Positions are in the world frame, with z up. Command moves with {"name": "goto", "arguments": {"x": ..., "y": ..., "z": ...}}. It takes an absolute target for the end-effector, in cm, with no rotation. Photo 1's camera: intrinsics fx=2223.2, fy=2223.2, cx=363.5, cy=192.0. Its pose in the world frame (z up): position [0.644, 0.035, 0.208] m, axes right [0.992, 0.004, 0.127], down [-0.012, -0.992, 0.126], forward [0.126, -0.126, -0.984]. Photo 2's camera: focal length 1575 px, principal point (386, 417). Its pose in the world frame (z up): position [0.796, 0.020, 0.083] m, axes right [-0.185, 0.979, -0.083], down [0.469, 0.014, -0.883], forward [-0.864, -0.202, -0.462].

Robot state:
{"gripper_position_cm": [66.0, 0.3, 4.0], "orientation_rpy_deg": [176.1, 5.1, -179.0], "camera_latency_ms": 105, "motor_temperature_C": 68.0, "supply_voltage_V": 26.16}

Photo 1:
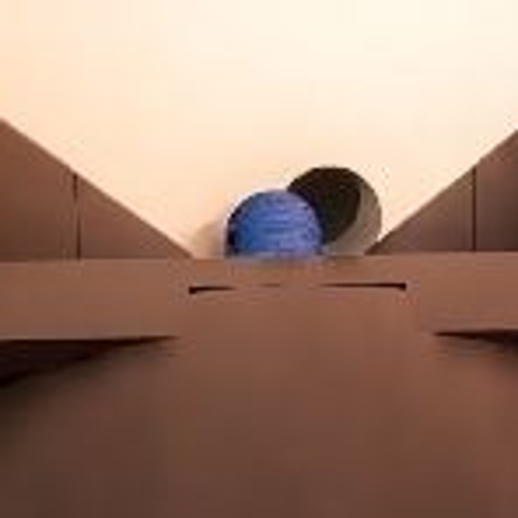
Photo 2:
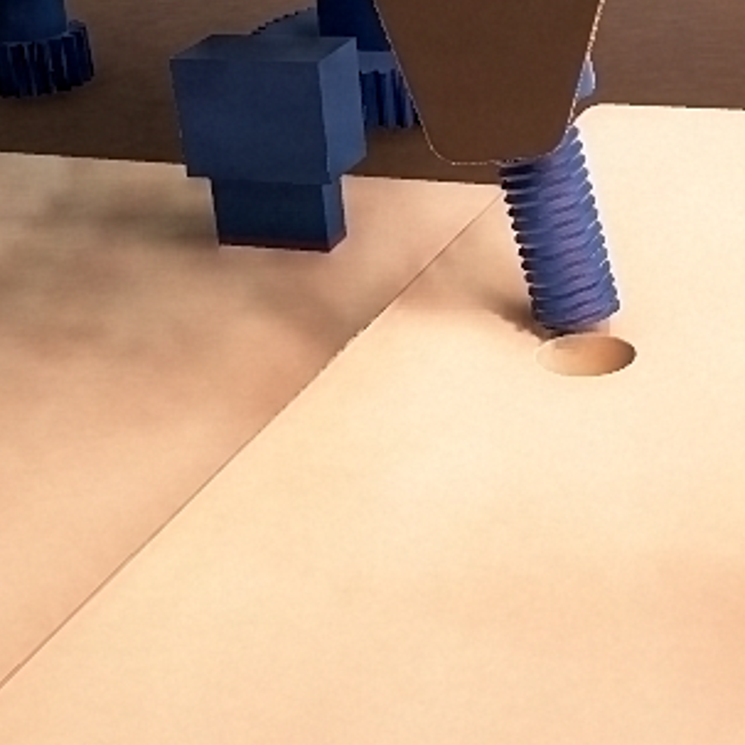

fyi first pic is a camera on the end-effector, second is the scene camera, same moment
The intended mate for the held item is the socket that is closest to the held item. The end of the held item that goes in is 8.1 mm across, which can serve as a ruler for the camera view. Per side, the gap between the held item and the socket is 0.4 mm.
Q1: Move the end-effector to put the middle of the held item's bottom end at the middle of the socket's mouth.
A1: {"name": "goto", "arguments": {"x": 66.5, "y": 0.4, "z": 3.8}}
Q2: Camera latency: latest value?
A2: 105 ms
